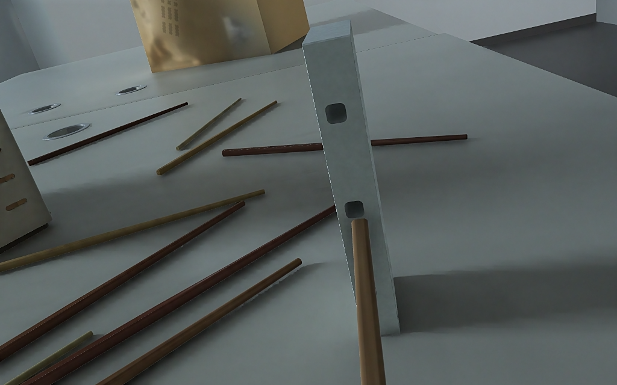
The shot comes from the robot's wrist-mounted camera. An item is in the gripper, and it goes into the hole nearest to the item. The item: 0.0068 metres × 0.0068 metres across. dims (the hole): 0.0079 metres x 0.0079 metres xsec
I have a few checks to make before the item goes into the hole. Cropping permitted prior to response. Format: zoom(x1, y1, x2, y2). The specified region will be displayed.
zoom(300, 180, 400, 280)
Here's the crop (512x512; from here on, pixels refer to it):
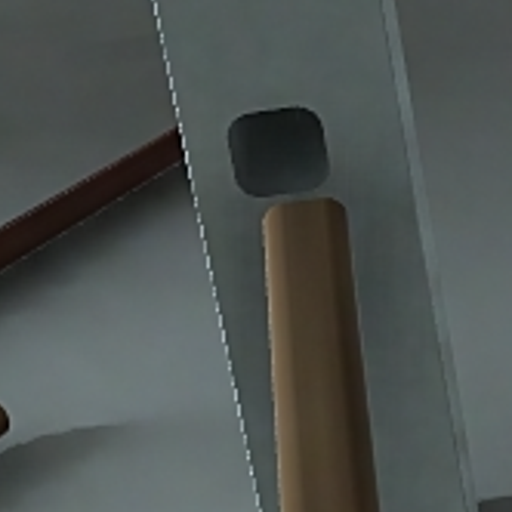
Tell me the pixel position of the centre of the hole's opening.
(278, 152)
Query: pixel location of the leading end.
(307, 230)
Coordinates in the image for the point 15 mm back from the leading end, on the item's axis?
(316, 337)
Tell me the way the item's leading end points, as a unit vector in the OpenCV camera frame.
[0.04, -0.49, 0.87]
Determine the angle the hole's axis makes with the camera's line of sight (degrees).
27
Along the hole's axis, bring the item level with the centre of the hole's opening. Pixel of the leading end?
(306, 195)
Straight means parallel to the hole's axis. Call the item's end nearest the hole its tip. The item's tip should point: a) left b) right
b
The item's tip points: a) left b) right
a
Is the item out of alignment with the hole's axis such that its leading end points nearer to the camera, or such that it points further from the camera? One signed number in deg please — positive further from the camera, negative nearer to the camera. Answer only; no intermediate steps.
-4
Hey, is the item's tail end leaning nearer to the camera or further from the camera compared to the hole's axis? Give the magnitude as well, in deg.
4° further
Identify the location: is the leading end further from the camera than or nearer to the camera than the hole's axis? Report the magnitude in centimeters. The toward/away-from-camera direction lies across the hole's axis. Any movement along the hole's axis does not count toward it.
0.41 cm further
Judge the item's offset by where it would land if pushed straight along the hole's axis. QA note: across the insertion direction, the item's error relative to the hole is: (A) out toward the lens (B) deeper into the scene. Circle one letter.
B
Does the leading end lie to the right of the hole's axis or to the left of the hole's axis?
right
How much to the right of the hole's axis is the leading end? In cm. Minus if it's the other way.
0.22
